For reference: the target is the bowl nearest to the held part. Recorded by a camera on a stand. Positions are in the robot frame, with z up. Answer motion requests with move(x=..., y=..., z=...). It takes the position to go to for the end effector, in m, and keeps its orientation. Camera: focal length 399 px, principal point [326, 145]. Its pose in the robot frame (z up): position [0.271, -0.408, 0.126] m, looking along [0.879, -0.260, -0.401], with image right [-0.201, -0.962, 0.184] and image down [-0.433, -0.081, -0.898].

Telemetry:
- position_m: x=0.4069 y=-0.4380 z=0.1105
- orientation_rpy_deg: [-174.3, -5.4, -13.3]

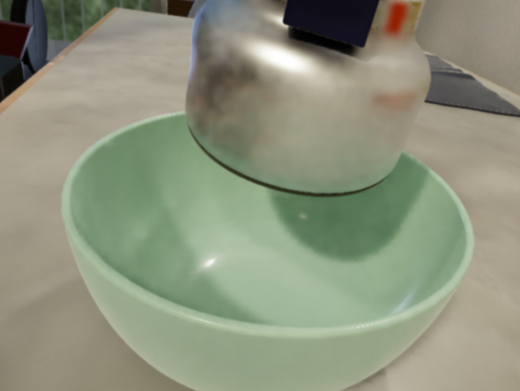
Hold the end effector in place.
move(x=0.4069, y=-0.4380, z=0.1105)

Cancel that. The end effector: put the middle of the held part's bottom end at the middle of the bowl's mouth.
move(x=0.4055, y=-0.4367, z=0.0917)
